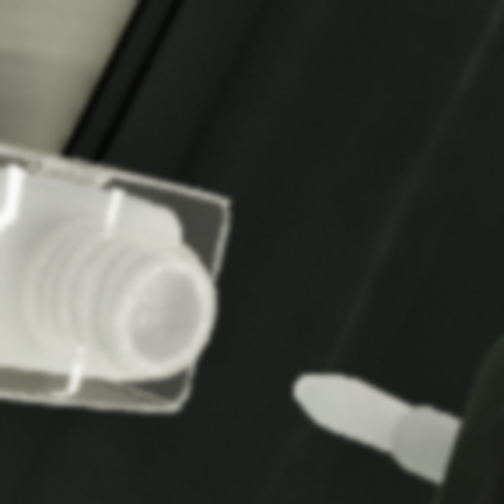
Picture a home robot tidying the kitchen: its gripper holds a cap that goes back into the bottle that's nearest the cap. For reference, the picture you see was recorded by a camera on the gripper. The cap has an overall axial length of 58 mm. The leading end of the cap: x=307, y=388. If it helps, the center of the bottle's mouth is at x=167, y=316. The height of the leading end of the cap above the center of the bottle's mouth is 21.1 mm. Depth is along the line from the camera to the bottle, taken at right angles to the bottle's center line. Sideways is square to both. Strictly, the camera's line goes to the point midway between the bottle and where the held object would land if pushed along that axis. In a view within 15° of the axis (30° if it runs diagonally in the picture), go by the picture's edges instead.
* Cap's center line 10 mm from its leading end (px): x=396, y=428
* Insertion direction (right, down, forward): [-0.68, -0.10, 0.72]
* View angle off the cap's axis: 41°
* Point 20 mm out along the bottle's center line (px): x=335, y=373
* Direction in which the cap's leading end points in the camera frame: [-0.62, -0.13, 0.77]
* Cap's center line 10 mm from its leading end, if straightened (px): x=404, y=422
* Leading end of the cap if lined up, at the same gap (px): x=345, y=376
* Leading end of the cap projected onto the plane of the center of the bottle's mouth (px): x=130, y=326
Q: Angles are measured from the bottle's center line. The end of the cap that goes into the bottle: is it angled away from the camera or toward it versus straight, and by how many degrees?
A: Away from the camera, 3°
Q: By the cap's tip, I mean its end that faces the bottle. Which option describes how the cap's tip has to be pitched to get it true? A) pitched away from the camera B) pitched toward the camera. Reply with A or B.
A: B
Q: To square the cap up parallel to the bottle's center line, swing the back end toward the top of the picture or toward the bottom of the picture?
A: Up
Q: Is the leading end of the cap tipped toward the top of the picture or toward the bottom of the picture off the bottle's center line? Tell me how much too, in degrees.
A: Up, 3°
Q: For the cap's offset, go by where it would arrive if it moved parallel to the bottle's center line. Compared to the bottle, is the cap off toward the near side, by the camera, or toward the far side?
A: Toward the near side, 3.3 mm.
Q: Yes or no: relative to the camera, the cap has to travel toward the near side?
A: No
